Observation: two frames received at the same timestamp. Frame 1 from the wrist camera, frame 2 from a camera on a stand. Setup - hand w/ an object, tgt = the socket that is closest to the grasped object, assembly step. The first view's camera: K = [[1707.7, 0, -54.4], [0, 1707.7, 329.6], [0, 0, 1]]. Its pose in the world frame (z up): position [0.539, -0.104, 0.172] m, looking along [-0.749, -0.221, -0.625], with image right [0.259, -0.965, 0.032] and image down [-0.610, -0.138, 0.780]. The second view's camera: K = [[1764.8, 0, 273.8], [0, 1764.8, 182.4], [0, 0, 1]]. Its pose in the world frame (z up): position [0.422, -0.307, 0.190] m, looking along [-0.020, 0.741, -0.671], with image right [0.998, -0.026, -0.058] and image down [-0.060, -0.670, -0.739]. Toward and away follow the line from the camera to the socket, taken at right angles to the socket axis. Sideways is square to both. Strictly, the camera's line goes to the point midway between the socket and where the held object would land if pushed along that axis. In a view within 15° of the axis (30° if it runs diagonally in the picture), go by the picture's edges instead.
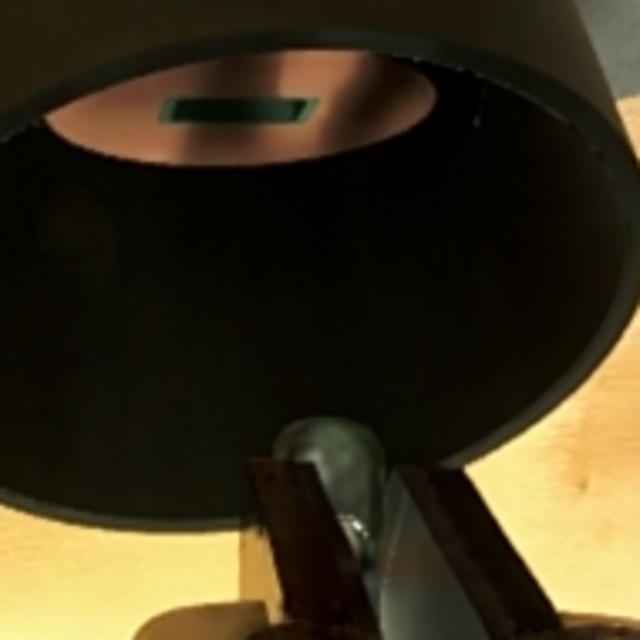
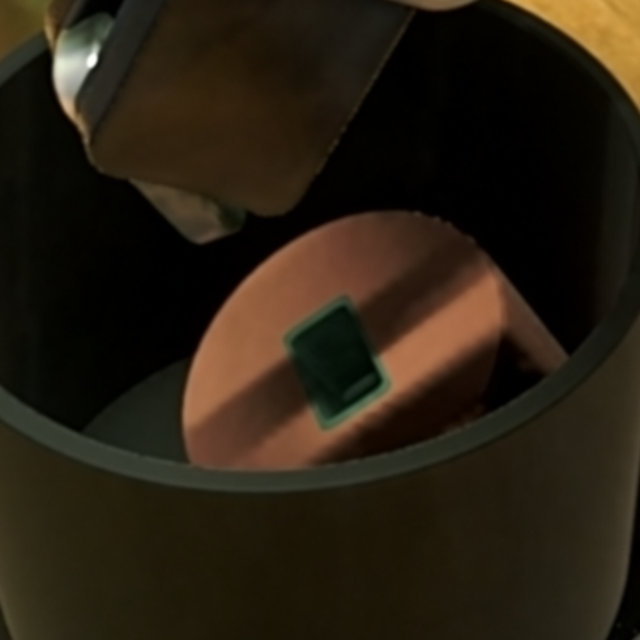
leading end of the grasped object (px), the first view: (327, 420)
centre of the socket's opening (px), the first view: (237, 110)
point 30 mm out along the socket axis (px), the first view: (244, 386)
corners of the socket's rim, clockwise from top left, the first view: (176, 98), (309, 99), (295, 122), (167, 122)
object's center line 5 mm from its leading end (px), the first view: (328, 469)
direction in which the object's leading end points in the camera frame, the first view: [0.02, -0.98, 0.20]
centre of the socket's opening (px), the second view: (335, 361)
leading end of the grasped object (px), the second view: (228, 210)
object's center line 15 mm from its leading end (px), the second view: (143, 117)
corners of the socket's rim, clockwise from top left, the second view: (288, 339), (345, 301), (385, 383), (325, 423)
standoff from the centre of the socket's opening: 34.2 mm
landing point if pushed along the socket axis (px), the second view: (391, 384)
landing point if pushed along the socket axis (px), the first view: (316, 97)
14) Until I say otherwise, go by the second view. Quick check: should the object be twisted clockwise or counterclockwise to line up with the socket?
counterclockwise
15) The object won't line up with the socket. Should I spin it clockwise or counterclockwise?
Spin it 22° counterclockwise.
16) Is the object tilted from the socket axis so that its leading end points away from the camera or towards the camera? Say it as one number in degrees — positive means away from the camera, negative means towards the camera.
0
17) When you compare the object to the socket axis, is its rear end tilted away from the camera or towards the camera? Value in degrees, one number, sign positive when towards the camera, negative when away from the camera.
0
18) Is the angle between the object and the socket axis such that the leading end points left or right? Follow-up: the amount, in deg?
0°
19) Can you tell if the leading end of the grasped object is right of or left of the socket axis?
right
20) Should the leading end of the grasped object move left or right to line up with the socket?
left
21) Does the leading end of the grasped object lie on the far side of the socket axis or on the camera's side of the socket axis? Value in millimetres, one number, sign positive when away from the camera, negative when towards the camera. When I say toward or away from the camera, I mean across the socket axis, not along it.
-8.4
